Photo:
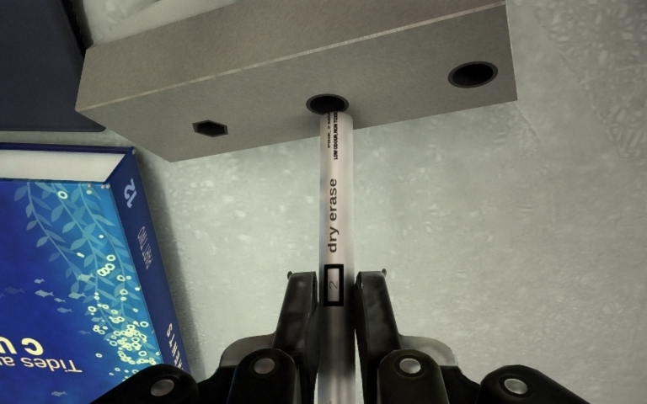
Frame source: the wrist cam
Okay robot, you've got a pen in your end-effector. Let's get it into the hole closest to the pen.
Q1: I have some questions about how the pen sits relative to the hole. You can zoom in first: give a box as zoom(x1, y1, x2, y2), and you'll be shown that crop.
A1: zoom(270, 60, 430, 220)
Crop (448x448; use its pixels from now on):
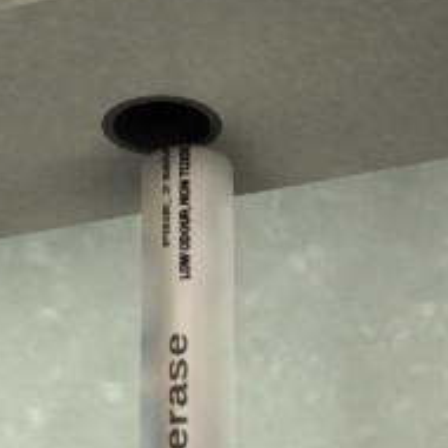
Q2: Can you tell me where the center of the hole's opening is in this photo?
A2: (161, 126)
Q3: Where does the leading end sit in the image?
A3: (187, 162)
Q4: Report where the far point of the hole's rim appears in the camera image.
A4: (162, 150)
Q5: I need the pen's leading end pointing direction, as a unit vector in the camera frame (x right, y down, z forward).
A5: [0.01, -0.95, 0.30]
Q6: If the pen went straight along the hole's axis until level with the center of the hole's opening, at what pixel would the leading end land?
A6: (187, 146)
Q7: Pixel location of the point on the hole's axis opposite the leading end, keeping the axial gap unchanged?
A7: (161, 143)
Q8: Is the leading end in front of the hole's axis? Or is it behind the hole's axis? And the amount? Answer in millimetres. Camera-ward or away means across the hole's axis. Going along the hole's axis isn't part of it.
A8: behind, 4.5 mm
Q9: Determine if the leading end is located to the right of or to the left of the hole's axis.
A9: right
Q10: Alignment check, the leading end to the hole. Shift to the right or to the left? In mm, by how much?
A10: left, 2.9 mm
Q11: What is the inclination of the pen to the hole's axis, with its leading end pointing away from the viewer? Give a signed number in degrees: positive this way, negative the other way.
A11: -0.8
